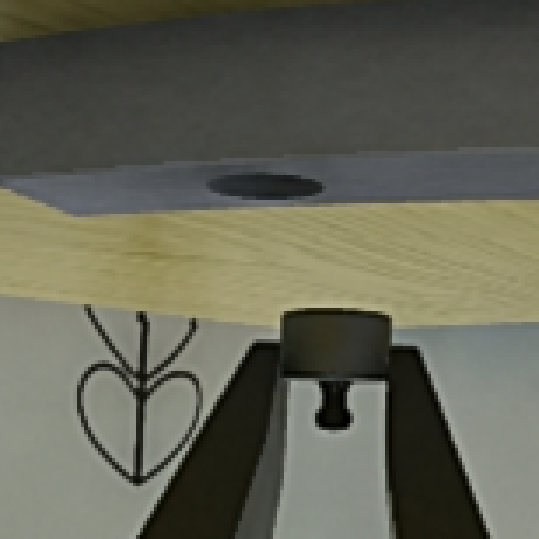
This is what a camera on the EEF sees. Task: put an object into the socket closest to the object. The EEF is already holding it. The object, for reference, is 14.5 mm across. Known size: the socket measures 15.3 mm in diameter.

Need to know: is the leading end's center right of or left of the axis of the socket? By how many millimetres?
right, 10 mm

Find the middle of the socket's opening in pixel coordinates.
(265, 187)

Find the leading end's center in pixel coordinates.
(336, 314)

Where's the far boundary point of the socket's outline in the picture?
(267, 199)

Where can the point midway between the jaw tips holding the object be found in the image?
(347, 352)

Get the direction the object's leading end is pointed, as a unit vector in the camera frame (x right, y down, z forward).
[0.03, -1.00, 0.09]

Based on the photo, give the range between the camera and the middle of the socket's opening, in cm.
12.6 cm

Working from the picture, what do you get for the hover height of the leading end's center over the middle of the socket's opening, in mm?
16 mm

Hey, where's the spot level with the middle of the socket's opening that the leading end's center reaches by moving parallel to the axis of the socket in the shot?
(338, 190)

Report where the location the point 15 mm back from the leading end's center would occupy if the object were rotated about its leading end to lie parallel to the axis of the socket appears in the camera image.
(335, 430)
